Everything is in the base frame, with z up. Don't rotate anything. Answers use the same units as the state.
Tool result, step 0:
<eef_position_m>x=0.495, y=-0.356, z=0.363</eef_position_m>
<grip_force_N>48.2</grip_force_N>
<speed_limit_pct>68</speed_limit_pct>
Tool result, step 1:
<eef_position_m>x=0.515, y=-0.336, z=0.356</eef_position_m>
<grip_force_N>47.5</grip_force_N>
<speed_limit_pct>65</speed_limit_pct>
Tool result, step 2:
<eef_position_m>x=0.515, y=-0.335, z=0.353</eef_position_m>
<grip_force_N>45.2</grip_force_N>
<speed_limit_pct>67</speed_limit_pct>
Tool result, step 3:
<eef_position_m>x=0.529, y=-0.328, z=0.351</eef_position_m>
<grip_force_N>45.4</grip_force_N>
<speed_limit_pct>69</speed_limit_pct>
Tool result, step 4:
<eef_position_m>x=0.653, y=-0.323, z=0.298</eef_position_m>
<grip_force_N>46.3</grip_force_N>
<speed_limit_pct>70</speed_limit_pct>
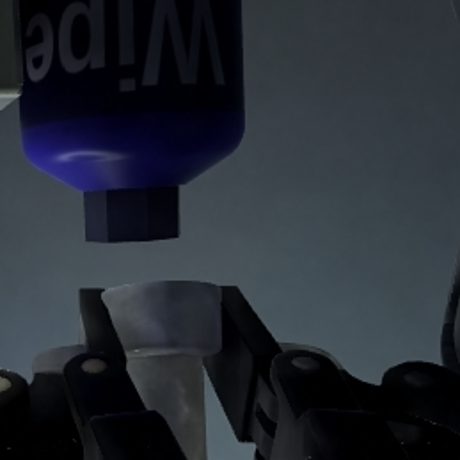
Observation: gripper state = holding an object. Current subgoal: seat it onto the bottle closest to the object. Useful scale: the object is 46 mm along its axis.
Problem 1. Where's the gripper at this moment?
x=0.653, y=-0.323, z=0.298

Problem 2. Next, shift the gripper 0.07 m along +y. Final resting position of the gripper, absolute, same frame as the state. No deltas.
x=0.653, y=-0.253, z=0.298

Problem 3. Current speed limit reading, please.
70%
